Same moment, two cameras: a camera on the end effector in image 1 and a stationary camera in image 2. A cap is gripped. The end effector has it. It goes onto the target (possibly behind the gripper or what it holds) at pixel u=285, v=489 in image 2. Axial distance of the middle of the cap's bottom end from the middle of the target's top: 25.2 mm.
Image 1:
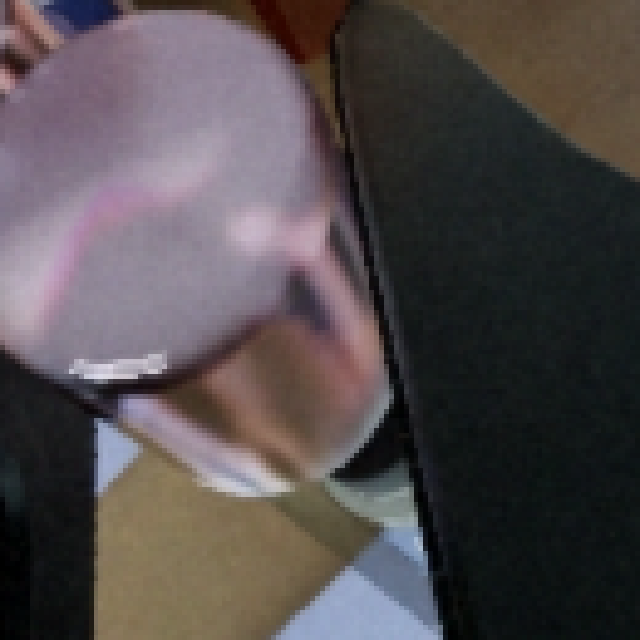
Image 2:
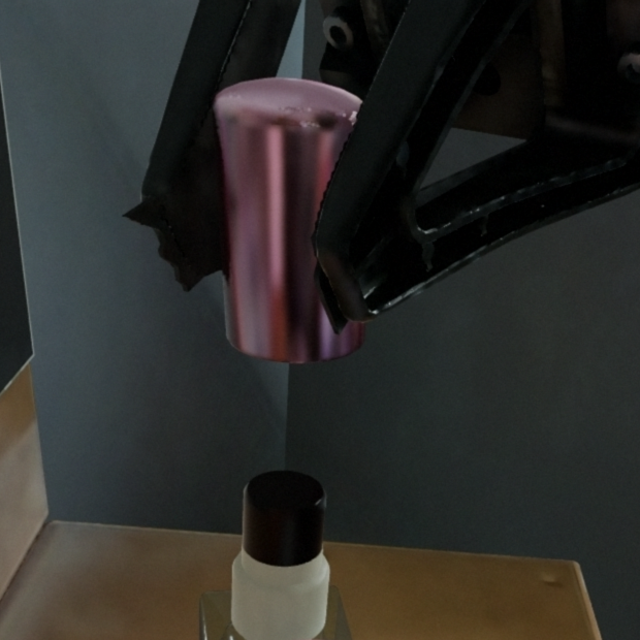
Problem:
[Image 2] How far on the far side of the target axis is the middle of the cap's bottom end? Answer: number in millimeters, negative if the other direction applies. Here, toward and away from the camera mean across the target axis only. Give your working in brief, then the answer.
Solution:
Image 2: leading end at (297, 336), target at (285, 489)
Image 1: leading end at (268, 336), target at (354, 397)
Let g be the gap along the axis, d the offset away from image 2's camera, and s the offset to the right in image 2
s ≈ 0.6 mm
In image 2 it looks 21.3 mm out along the axis: 0.86 g + 0.52 d = 21.3
In image 1 it looks 6.9 mm out along the axis: 0.25 g - 0.97 d + 0.08 s = 6.9
Solving: g = 25.1 mm, d = -0.6 mm
Final answer: -0.6
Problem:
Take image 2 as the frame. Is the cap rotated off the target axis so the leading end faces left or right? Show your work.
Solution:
Leading end at (297, 336)
30 mm back along its center line: (292, 100)
If it were straight, that would be at (308, 102)
The difference has a component of 16.5 px left
At about 8.47 px/mm, that's 16.5 / 8.47 = 1.9 mm
Its tail end leans asin(1.9 / 30) = 4° that way, so its leading end points right
Final answer: Right
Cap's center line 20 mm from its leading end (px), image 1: (191, 242)
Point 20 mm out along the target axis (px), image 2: (291, 369)
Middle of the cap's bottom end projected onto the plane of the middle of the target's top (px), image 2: (289, 491)
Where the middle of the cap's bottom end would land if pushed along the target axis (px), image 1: (344, 398)
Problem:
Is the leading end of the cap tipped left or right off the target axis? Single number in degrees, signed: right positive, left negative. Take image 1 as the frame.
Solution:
-3
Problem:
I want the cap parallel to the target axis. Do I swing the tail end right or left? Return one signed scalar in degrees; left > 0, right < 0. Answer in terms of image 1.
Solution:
+3
